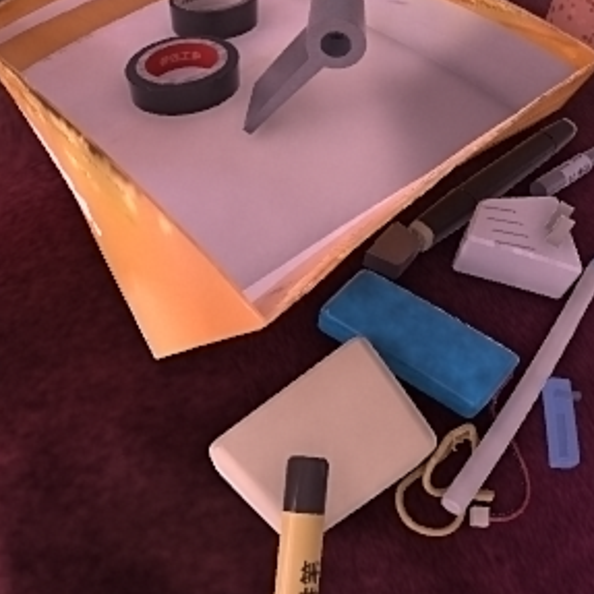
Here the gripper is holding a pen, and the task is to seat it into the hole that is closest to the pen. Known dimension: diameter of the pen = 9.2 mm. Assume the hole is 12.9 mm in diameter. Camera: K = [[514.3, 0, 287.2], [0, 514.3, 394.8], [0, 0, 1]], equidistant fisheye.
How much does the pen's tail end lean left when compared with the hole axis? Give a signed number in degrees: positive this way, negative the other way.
1
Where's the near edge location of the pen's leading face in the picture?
(308, 456)
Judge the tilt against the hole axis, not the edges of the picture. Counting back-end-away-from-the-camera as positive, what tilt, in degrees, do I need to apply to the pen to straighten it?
-13 degrees
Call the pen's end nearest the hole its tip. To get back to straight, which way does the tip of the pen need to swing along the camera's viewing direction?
Away from the camera
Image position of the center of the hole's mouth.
(335, 44)
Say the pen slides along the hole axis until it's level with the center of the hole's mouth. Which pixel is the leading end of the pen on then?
(335, 43)
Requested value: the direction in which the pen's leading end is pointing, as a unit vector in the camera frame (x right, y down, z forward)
[0.09, -0.98, 0.17]
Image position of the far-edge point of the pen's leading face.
(308, 458)
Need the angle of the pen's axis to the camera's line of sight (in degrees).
87°
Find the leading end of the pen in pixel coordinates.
(308, 457)
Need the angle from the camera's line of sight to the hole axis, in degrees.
28°
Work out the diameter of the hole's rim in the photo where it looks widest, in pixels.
31 px
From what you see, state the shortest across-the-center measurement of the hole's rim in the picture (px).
25 px
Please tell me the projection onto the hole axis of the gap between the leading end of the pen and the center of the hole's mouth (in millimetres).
170.3 mm
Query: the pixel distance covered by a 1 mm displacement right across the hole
2.4
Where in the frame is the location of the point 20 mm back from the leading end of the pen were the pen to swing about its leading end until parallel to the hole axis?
(301, 549)
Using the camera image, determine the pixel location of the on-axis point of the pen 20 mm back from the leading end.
(300, 548)
